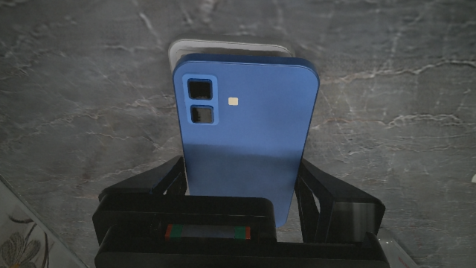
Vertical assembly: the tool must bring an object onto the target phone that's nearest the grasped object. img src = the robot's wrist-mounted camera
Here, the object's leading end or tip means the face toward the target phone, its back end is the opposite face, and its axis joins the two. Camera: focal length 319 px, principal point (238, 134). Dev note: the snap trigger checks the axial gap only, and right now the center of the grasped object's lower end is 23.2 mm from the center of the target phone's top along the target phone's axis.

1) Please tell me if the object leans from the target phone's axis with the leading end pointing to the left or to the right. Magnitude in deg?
3° left
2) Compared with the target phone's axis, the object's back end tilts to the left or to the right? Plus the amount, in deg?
3° right
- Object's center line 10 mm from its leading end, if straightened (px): (240, 170)
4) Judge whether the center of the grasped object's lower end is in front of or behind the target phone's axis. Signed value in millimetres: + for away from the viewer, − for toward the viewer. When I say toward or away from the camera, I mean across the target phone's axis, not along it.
-7
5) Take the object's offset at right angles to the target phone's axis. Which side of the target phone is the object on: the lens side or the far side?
the lens side
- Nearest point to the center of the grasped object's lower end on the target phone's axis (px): (227, 161)
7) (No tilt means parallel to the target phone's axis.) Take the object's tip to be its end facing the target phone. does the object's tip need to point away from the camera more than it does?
no
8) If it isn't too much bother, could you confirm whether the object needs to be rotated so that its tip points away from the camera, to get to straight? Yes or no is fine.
No
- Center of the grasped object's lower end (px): (242, 157)
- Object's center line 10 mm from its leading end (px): (241, 169)
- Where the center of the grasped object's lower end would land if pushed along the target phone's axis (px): (246, 130)
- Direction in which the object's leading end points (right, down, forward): [0.05, -0.70, 0.71]
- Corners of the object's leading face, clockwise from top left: (171, 50), (323, 57), (284, 221), (195, 216)
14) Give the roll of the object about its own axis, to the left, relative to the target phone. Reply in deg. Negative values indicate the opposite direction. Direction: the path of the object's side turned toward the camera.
-1
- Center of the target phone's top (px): (232, 135)
